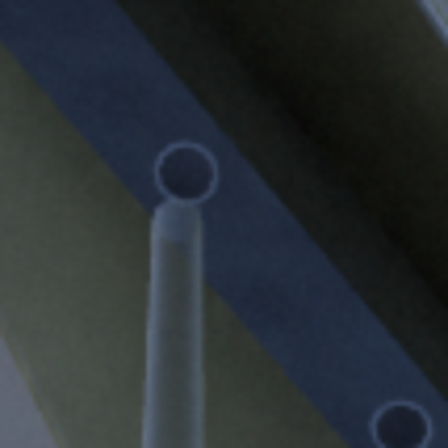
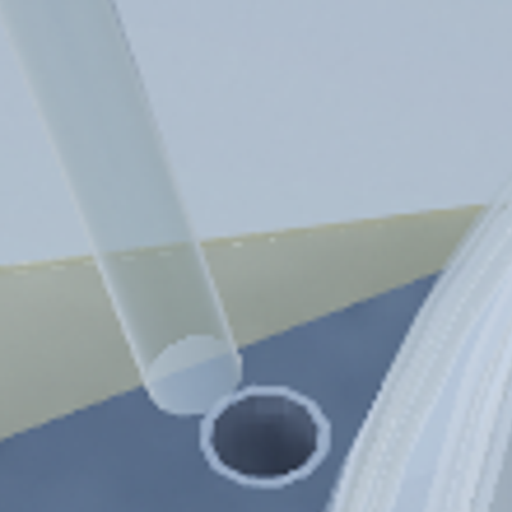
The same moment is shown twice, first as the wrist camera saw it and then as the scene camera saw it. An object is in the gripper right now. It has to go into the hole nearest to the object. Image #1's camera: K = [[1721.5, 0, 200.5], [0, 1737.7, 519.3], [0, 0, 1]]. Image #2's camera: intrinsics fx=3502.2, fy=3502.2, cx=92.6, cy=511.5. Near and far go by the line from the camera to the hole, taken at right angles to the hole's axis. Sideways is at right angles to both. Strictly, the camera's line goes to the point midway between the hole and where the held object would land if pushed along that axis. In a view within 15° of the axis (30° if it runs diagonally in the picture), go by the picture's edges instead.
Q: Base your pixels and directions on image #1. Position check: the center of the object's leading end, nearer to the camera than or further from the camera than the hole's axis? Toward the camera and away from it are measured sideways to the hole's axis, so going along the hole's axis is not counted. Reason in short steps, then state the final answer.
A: Image #1: leading end at (177, 220), hole at (186, 173)
Image #2: leading end at (194, 375), hole at (265, 435)
Let g be the gap along the axis, d the offset away from image #1's camera, and s the offset to the right in image #1
s ≈ 1.2 mm
In image #1 it looks 5.4 mm out along the axis: 0.33 g + 0.94 d - 0.01 s = 5.4
In image #2 it looks 3.7 mm out along the axis: 0.62 g + 0.47 d - 0.62 s = 3.7
Solving: g = 3.8 mm, d = 4.4 mm
Answer: Further
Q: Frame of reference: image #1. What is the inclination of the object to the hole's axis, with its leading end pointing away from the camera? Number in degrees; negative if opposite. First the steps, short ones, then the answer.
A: Leading end at (177, 220)
30 mm back along its center line: (174, 355)
If it were straight, that would be at (138, 313)
The difference has a component of 26.1 px further from the camera
At about 8.54 px/mm, that's 26.1 / 8.54 = 3.1 mm
Its tail end leans asin(3.1 / 30) = 6° that way, so its leading end points nearer to the camera
Answer: -6
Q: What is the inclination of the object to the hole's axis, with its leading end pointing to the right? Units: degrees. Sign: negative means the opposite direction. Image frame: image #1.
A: -11
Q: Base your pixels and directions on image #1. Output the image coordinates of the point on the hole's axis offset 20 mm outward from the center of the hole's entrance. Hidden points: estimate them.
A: (162, 228)
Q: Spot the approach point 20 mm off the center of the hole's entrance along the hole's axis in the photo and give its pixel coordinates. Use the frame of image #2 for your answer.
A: (264, 216)
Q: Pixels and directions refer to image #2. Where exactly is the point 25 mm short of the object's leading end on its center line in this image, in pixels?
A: (99, 122)
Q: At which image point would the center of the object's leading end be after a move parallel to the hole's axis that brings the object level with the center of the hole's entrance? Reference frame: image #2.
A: (195, 414)
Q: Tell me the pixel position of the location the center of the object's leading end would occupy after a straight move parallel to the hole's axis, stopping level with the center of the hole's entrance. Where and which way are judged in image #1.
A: (181, 209)
